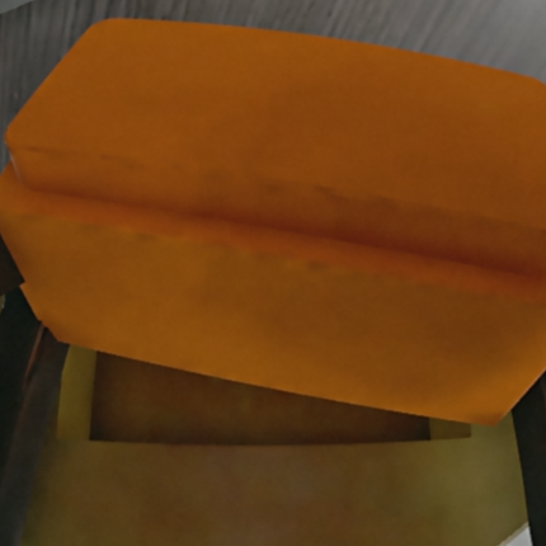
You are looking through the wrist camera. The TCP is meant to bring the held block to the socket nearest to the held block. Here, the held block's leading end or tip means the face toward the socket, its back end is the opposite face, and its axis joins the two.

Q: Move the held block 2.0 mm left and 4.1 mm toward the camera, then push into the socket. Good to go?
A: No. Tilt the held block's back end 3° right and 10° toward the camera, pivoting on its leading end. Roll it 13° counterclockwise, as seen from its back end. Then make that move, and slide it straight in.
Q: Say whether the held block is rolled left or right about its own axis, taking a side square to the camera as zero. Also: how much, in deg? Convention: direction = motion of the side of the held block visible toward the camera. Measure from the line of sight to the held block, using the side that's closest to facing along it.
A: Left, 7°
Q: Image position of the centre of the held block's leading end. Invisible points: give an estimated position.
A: [287, 288]
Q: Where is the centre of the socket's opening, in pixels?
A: [266, 336]
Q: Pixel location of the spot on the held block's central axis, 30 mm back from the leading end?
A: [299, 129]
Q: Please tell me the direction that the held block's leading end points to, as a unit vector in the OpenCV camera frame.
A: [0.00, 0.60, 0.80]
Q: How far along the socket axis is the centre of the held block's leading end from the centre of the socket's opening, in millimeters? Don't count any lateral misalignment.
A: 10.8 mm
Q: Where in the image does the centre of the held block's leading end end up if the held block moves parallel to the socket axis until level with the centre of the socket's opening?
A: [282, 315]
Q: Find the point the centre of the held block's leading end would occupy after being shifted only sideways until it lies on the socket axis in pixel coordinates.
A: [270, 311]
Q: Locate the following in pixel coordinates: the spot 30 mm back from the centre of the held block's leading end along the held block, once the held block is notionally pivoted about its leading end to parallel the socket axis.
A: [309, 164]
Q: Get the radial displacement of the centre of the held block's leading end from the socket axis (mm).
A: 4.6 mm
